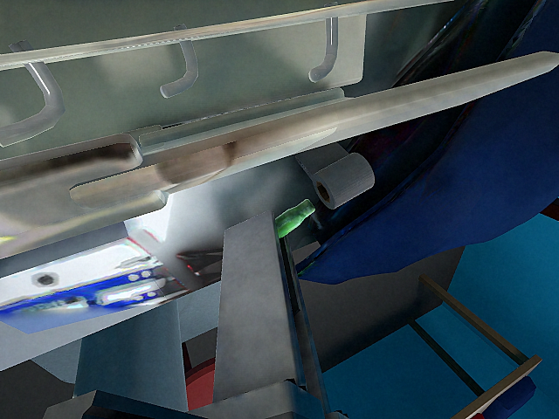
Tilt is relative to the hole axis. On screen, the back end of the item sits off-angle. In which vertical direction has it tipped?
Down
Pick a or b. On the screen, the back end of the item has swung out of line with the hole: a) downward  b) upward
a
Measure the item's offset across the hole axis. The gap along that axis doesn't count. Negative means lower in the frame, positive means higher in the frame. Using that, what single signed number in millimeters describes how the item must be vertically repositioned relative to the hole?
+2.8 mm
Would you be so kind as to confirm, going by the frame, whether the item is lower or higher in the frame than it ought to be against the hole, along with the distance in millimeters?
Lower, 2.8 mm
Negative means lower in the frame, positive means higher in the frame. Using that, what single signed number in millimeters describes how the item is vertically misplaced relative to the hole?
-2.8 mm
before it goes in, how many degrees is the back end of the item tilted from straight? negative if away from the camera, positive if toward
-10°
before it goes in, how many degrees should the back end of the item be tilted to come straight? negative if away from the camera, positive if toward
+10°
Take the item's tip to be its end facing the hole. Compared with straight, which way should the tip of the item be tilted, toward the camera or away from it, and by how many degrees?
Away from the camera, 10°
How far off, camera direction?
8.7 mm too far from the camera.
